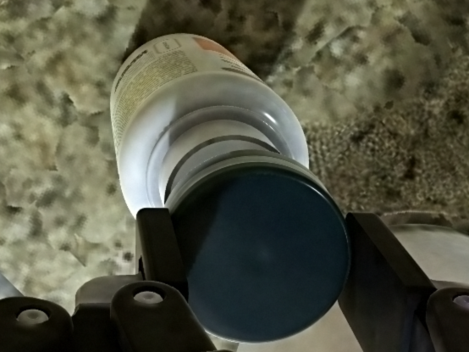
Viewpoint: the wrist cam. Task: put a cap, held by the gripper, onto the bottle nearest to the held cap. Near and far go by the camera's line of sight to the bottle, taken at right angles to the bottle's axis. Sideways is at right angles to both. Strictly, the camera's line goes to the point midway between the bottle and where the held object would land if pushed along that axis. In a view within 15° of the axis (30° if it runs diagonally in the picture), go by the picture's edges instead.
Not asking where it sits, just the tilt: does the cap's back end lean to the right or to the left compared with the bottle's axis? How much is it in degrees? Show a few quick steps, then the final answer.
Leading end at (247, 234)
10 mm back along its center line: (254, 253)
If it were straight, that would be at (257, 253)
The difference has a component of 2.5 px to the left
At about 4.73 px/mm, that's 2.5 / 4.73 = 0.5 mm
Its back end leans asin(0.5 / 10) = 3° that way, so its leading end points to the right
So: left, 3°
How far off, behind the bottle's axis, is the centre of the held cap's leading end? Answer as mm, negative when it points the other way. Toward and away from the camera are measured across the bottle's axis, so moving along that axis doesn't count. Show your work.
Leading end at (247, 234), bottle at (231, 200)
Gap along the axis ≈ 8.9 mm
Pushed straight on, it lands at (239, 219)
Its miss has a component of 21.3 px away from the viewer
Scale that way ≈ 3.97 px/mm
Offset = 21.3 / 3.97 = 5.4 mm
So: 5.4
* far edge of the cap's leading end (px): (285, 307)
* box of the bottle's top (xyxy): [163, 134, 298, 262]
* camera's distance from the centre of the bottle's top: 18.3 cm
